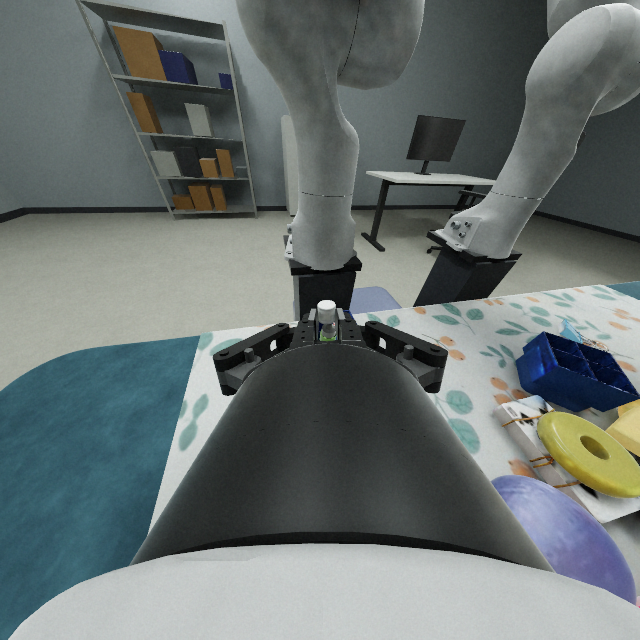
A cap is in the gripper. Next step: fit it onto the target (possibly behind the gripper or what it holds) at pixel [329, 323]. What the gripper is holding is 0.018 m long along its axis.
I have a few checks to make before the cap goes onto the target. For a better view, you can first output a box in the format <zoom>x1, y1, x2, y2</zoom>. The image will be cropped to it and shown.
<zoom>270, 260, 370, 360</zoom>
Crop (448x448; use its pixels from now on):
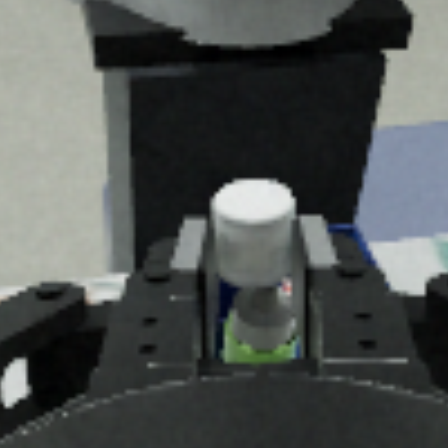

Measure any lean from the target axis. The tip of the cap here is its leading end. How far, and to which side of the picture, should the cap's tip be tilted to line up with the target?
6° to the left

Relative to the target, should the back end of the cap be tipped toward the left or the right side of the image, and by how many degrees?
Toward the right side, 6 degrees

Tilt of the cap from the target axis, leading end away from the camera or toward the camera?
toward

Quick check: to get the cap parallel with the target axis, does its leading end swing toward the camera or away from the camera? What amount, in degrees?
away, 8°
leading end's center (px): (254, 266)
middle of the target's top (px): (266, 286)
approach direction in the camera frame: [-0.05, 0.73, 0.68]
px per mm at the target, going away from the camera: 3.0
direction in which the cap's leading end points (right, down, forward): [0.04, 0.82, 0.57]
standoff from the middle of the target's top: 4.3 mm
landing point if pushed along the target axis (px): (253, 280)
